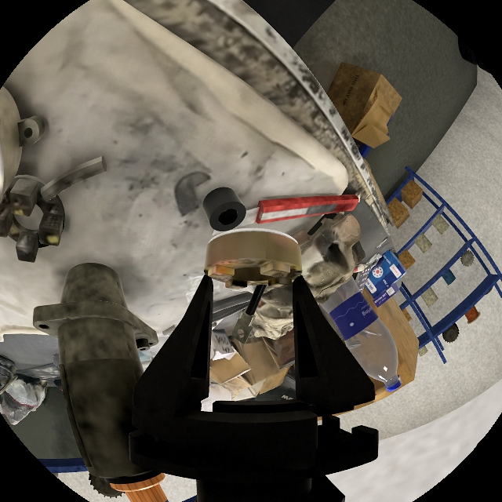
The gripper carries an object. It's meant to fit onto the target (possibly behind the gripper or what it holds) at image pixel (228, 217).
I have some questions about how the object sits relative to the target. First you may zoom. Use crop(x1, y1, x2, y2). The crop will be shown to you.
crop(170, 130, 410, 370)
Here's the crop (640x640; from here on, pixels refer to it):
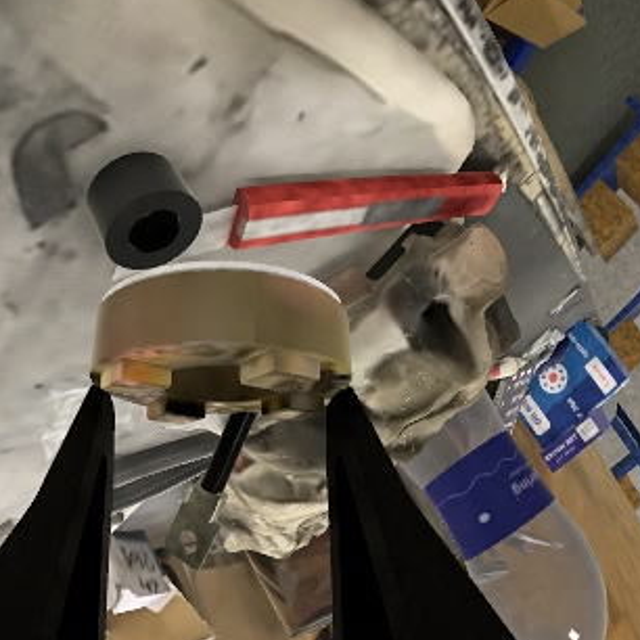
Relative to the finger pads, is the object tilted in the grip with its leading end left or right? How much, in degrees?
1° right
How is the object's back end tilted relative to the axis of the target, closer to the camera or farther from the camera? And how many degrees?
6° farther
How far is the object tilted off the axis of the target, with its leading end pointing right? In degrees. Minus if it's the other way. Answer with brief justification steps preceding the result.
Leading end at (221, 318)
50 mm back along its center line: (218, 557)
If it were straight, that would be at (339, 524)
The difference has a component of 125.2 px left
At about 5.35 px/mm, that's 125.2 / 5.35 = 23.4 mm
Its back end leans asin(23.4 / 50) = 28° that way, so its leading end points right
Final answer: 28
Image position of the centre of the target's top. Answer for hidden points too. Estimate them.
(154, 232)
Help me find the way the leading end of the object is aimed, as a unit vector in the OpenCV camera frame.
[0.01, -0.93, 0.38]
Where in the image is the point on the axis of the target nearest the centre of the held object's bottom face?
(206, 325)
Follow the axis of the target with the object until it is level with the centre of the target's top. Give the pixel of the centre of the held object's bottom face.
(168, 226)
